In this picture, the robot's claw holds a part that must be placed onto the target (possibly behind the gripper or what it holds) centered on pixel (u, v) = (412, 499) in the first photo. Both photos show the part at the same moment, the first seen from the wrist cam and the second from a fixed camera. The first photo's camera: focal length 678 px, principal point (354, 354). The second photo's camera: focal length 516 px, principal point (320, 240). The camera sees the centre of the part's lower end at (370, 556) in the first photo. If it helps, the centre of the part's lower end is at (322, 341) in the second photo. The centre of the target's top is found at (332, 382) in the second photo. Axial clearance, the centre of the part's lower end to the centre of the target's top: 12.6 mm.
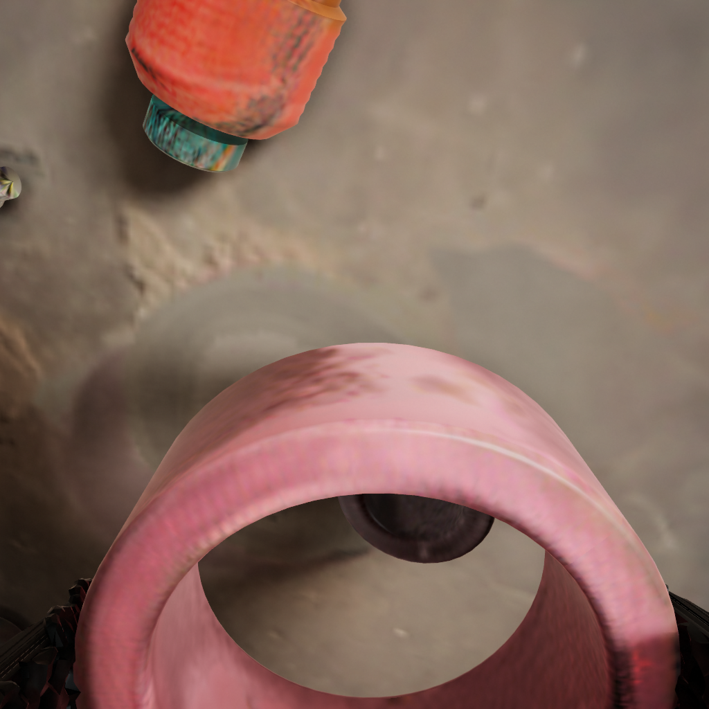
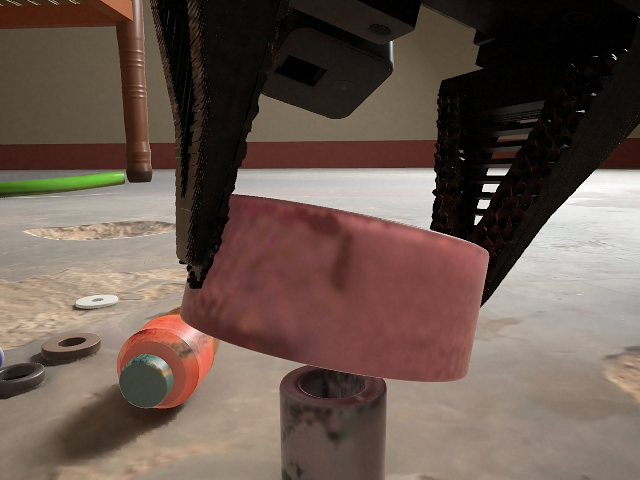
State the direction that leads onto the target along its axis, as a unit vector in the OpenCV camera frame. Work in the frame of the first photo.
[0.27, -0.39, 0.88]
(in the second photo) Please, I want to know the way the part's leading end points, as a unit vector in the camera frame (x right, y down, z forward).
[-0.20, 0.98, -0.05]
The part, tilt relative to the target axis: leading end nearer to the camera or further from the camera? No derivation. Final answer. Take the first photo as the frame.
further
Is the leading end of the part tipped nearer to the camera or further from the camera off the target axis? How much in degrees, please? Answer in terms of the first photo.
further, 11 degrees
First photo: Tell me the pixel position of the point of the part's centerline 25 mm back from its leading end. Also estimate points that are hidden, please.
(375, 678)
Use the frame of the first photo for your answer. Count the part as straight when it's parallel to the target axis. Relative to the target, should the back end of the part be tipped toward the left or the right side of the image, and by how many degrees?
Toward the left side, 14 degrees
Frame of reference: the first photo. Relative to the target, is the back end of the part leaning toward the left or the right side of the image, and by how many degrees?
Toward the right side, 14 degrees
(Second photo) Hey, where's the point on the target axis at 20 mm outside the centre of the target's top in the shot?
(332, 307)
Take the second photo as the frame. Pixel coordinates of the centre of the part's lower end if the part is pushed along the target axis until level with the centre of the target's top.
(322, 388)
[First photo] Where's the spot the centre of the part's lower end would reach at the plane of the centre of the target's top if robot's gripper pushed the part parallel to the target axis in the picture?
(389, 508)
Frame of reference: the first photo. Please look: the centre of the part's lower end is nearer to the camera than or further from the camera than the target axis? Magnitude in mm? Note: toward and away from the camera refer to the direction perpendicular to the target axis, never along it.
further, 4 mm
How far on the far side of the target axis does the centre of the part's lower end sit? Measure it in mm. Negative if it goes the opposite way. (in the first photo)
+4
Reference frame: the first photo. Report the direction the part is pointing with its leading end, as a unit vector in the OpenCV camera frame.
[0.00, -0.30, 0.95]
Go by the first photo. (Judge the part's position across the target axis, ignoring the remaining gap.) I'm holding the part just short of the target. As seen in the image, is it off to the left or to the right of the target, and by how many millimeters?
To the left, 3 mm
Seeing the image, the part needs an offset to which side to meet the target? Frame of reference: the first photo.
The right
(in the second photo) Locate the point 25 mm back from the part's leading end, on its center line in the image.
(342, 242)
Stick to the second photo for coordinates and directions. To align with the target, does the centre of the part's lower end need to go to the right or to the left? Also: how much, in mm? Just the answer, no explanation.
right, 3 mm
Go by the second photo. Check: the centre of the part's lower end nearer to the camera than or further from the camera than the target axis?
nearer
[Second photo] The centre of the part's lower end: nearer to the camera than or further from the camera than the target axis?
nearer
